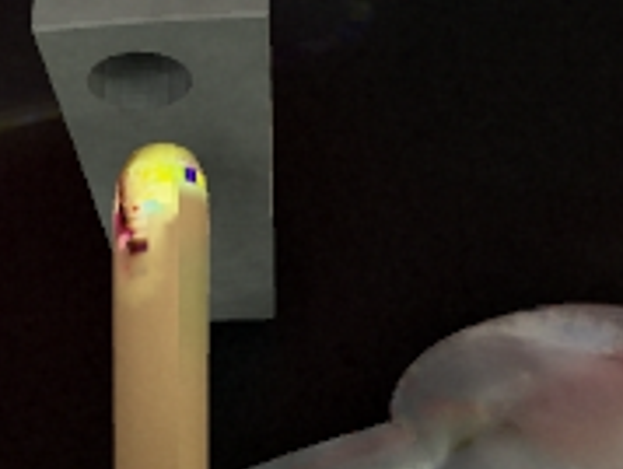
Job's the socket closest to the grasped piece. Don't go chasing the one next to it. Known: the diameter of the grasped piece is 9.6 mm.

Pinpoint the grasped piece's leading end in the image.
(161, 148)
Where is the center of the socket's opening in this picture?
(139, 81)
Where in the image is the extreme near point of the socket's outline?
(139, 51)
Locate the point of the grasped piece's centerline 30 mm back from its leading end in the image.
(161, 422)
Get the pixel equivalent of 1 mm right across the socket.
9.9
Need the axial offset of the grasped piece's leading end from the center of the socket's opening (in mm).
5 mm
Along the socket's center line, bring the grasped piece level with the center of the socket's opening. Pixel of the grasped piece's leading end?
(162, 105)
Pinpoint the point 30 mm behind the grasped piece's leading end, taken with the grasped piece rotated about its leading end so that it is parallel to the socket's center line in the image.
(160, 418)
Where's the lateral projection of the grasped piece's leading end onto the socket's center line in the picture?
(138, 124)
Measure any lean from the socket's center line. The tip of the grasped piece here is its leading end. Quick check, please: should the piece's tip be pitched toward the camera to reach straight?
No
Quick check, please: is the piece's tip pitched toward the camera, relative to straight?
Yes
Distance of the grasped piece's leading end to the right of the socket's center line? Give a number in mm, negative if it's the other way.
2
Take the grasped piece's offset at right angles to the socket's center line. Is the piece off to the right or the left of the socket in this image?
The right
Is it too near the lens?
No
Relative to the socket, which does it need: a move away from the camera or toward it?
toward
